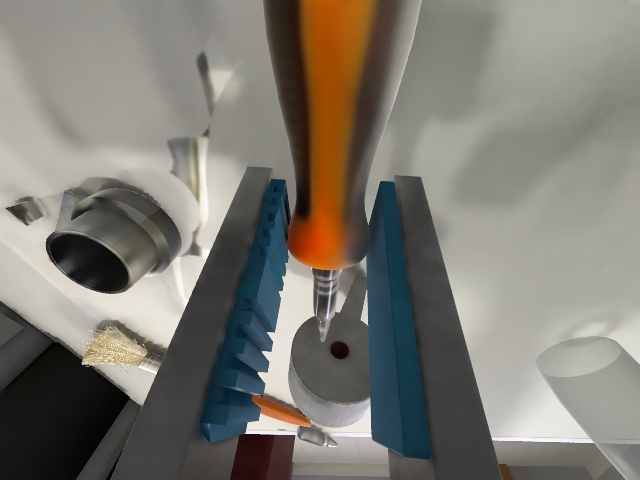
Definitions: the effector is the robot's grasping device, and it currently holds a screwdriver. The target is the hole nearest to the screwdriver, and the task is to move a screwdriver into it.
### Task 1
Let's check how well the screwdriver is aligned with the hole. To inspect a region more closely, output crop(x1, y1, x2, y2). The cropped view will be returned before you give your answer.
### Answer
crop(260, 270, 360, 370)
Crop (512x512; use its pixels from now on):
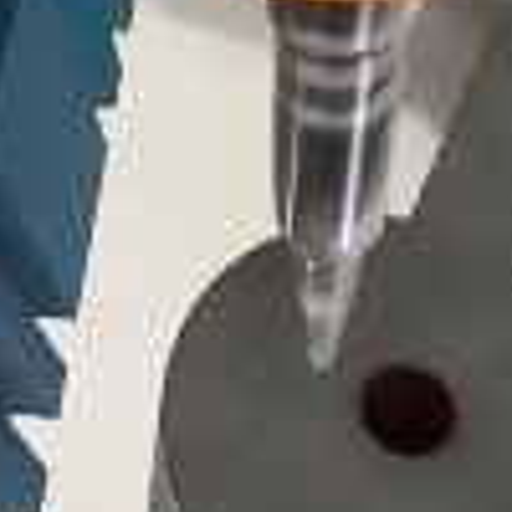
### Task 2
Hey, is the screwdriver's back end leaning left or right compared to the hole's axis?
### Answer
left
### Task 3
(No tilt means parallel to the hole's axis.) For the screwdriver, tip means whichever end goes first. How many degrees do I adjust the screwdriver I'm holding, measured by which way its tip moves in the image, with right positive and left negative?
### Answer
-6°
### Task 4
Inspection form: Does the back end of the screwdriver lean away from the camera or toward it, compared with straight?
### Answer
The back end leans 2° toward the camera.
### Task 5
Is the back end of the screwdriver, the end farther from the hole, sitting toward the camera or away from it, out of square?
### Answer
Toward the camera
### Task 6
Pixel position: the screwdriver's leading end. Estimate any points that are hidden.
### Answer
(321, 359)
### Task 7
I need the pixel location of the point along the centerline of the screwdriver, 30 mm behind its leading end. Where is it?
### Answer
(337, 68)
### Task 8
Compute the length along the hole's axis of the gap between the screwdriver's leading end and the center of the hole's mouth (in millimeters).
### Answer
6 mm
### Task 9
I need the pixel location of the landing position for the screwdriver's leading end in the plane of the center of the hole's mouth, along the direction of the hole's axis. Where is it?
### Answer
(311, 402)
